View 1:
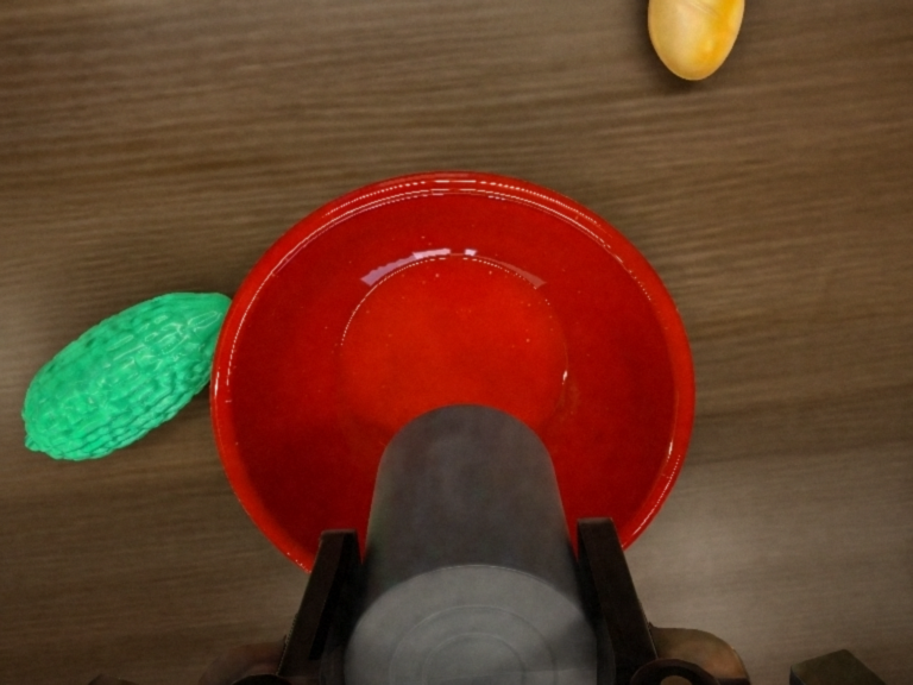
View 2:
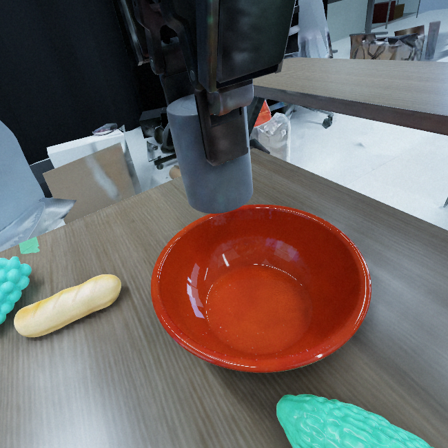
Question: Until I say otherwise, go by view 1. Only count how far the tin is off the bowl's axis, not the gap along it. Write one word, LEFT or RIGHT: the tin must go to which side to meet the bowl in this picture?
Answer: LEFT
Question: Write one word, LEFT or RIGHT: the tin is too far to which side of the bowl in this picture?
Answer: RIGHT
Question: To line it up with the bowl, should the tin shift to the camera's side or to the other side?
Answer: the other side
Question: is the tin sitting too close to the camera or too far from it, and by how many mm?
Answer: too close to the camera, 14.7 mm
